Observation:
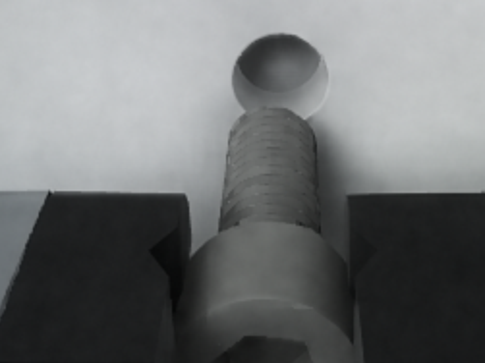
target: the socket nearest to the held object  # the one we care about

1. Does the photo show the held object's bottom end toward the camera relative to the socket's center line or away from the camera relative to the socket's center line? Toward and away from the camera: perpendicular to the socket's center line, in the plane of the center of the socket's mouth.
away
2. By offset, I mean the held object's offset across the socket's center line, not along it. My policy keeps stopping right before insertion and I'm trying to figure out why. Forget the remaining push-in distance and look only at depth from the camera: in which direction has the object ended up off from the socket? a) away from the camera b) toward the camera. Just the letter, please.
a
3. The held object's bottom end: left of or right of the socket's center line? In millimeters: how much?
left, 1.0 mm
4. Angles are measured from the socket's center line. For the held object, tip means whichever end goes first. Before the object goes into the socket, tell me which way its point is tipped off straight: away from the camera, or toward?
Toward
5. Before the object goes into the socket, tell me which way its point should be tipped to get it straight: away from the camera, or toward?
Away
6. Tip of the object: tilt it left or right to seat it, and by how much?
Left by 2°
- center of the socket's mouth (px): [280, 80]
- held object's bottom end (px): [272, 142]
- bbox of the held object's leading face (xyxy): [229, 103, 316, 179]
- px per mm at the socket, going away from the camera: 10.1
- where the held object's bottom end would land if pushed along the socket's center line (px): [272, 131]
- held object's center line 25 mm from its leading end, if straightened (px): [278, 294]
